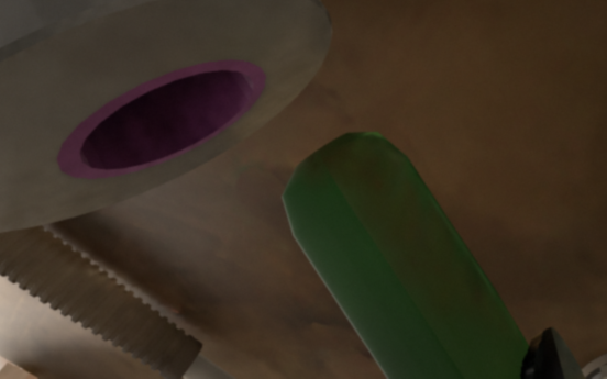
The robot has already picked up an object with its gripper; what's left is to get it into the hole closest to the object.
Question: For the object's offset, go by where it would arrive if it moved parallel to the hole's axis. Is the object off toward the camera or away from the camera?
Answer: away from the camera
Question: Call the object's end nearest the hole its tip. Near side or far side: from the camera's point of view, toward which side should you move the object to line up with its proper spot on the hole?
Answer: Near side
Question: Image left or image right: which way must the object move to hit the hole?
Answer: Image left
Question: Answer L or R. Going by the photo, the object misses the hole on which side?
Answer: R
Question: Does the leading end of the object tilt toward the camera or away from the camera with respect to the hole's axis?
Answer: Toward
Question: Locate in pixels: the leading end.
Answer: x=322, y=149
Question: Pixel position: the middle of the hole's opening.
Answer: x=179, y=121
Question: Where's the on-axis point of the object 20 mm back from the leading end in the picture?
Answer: x=382, y=241
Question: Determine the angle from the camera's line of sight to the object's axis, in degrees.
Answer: 85
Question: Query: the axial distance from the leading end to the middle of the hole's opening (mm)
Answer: 14.8
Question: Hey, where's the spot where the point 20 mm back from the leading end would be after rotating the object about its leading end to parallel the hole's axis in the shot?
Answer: x=385, y=240
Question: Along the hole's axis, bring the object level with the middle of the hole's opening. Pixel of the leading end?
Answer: x=279, y=85
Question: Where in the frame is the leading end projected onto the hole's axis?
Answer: x=229, y=201
